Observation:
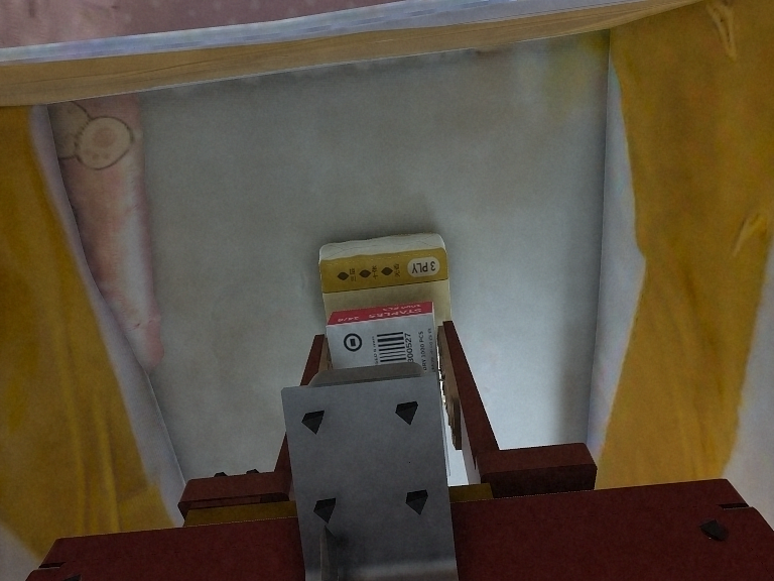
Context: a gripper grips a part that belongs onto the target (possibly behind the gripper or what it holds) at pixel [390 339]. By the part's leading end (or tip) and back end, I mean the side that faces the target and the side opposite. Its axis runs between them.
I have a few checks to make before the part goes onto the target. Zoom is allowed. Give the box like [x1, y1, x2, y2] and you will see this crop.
[170, 120, 530, 480]
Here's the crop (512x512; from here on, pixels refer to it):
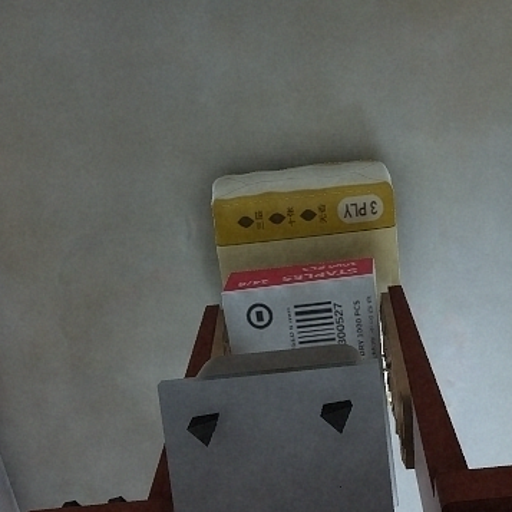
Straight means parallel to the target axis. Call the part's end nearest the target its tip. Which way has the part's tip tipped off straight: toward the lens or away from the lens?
Away from the lens, by 4°.
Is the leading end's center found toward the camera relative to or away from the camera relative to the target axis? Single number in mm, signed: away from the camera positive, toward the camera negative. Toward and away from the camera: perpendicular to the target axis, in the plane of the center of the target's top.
11
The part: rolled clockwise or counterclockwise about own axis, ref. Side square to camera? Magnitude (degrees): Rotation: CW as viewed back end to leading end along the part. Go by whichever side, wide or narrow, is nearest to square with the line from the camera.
Counterclockwise, 6°
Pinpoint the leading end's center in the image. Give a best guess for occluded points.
(315, 377)
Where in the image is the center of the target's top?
(313, 311)
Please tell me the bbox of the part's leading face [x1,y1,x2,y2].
[228, 256, 392, 485]
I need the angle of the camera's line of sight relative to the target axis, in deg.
28°
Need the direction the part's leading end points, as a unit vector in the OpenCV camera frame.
[0.01, -0.32, 0.95]
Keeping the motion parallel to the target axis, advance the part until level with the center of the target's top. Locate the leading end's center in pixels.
(313, 342)
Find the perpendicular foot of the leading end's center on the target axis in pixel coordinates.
(314, 344)
